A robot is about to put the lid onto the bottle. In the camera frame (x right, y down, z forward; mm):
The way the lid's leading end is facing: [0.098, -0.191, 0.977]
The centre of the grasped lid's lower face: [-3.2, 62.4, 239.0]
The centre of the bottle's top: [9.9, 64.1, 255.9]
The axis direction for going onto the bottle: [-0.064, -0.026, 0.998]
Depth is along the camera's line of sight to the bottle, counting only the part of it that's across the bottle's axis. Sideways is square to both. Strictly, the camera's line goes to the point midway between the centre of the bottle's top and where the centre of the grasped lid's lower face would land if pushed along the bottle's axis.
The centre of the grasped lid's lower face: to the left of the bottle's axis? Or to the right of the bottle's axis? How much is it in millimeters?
13 mm left
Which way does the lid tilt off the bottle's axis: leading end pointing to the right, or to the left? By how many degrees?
11.5° right
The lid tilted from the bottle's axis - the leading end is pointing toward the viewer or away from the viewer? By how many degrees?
6.9° toward
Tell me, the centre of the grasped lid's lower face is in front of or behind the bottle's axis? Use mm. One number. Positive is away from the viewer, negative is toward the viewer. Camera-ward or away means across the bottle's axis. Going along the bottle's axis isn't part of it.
-6
